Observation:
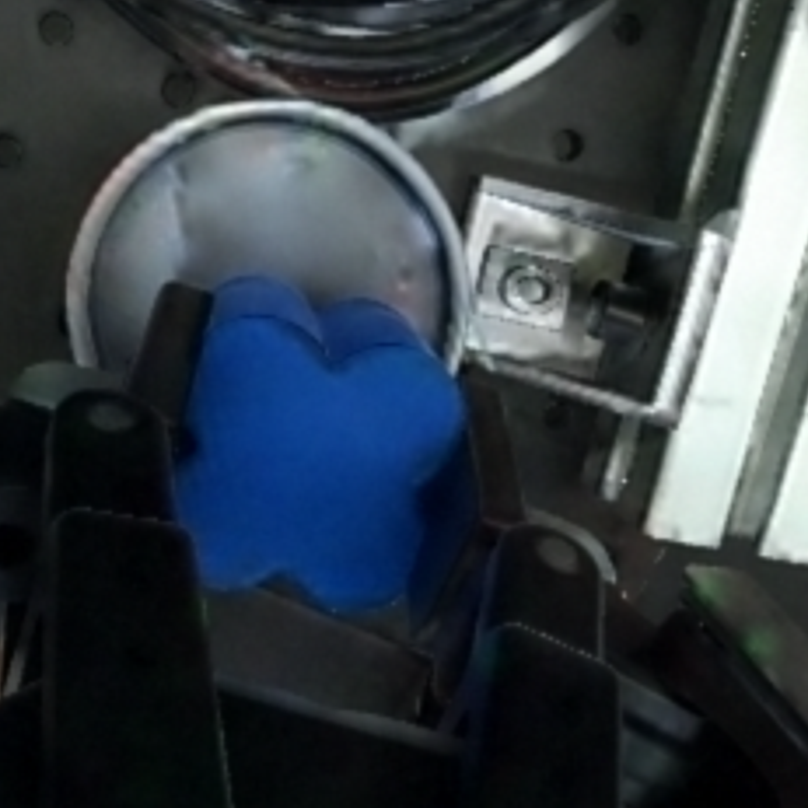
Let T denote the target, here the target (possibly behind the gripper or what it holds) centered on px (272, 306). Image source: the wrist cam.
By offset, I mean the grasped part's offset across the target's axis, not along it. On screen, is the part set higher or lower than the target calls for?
lower
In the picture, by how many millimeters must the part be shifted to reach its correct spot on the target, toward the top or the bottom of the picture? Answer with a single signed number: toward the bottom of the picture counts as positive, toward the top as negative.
-14.6 mm
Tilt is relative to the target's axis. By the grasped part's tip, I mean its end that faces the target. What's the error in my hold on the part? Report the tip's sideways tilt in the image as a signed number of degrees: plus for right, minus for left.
3°
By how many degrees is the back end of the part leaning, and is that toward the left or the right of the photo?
3°, toward the left.
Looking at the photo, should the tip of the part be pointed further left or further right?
It should be pointed further left.
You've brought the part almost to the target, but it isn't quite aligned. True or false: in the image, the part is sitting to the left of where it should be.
False
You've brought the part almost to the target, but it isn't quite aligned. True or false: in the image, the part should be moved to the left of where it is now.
True
